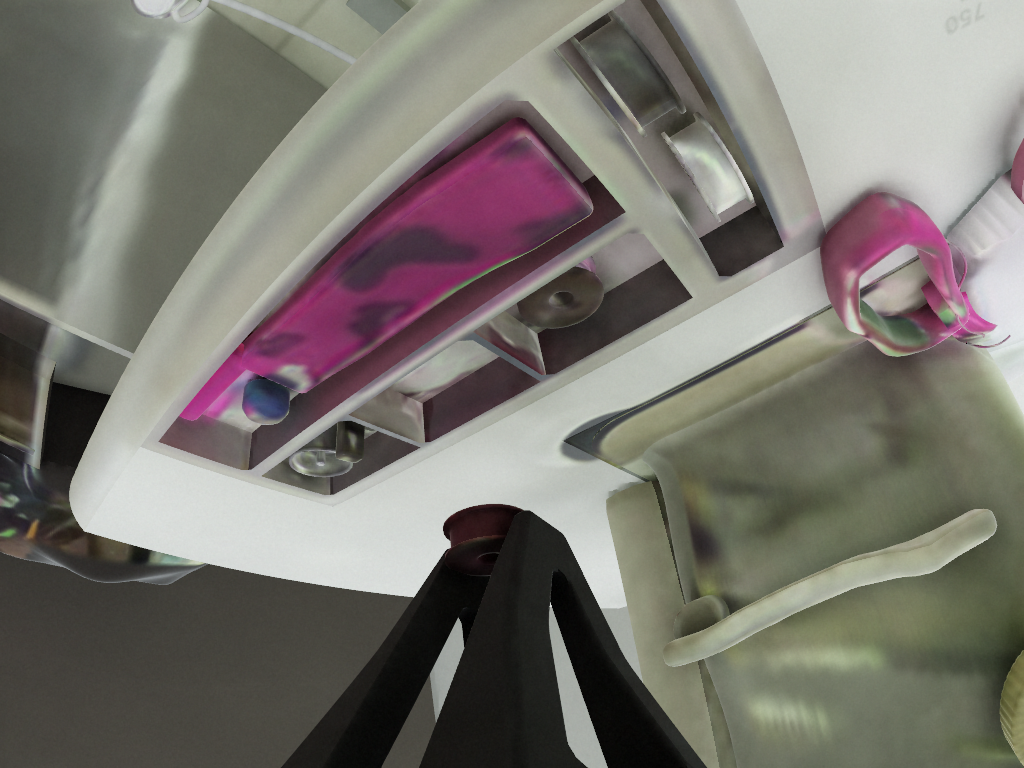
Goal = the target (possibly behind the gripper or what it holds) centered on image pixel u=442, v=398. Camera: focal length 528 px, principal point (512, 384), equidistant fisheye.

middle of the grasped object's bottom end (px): (487, 525)
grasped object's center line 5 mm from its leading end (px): (489, 545)
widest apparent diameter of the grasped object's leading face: 88 px
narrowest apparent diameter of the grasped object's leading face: 40 px
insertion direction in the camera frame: [-0.14, -0.83, 0.54]
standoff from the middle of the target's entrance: 36 mm
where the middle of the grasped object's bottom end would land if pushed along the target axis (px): (470, 395)
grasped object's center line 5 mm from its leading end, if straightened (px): (490, 546)
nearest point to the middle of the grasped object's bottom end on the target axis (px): (455, 529)
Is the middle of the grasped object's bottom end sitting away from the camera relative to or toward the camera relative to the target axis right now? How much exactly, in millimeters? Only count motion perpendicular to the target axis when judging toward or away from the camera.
0 mm
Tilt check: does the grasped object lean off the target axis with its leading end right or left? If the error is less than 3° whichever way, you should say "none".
none
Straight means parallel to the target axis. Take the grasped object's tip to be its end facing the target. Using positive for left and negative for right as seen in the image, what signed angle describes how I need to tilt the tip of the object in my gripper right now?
2°
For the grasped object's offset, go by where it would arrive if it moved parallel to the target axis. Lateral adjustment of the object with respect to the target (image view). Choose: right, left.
Left
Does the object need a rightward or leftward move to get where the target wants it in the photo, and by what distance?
Leftward, 8 mm
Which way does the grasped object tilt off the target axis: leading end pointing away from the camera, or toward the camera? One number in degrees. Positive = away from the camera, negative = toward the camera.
+9
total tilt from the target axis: 10°
